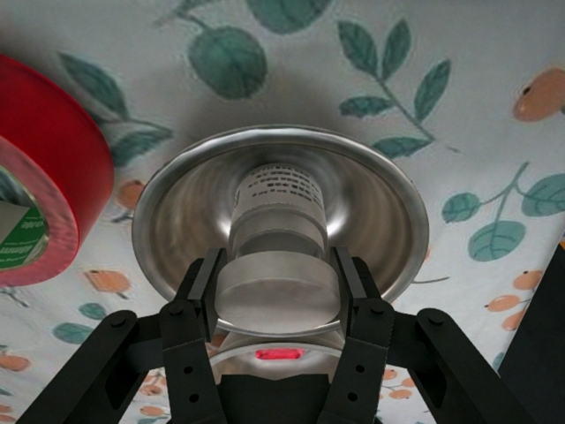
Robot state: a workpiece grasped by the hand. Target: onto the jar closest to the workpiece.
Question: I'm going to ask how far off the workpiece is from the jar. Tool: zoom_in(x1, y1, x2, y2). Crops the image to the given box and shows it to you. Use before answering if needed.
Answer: zoom_in(150, 140, 360, 350)
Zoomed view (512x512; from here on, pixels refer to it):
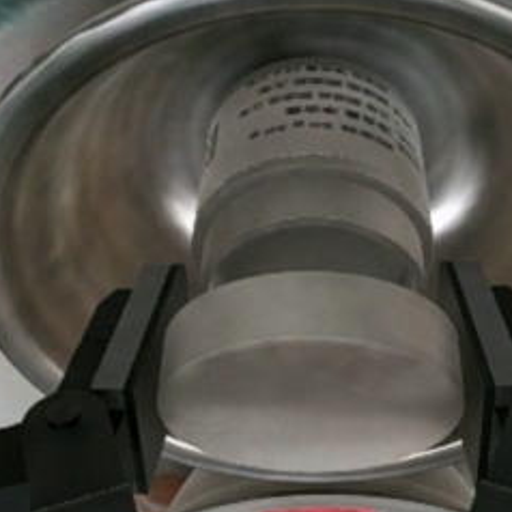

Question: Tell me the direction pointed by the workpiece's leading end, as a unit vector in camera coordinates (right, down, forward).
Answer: [0.00, -0.78, 0.63]

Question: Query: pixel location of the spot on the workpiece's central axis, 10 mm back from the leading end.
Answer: x=311, y=403

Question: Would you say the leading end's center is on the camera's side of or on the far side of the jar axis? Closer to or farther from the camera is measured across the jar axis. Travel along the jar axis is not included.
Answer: Camera's side

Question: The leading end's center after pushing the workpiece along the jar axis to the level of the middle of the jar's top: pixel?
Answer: x=312, y=295

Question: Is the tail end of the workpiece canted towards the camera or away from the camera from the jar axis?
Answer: Away

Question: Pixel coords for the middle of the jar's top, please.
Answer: x=312, y=301

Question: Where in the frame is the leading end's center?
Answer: x=311, y=350

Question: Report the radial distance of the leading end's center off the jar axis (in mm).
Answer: 2 mm
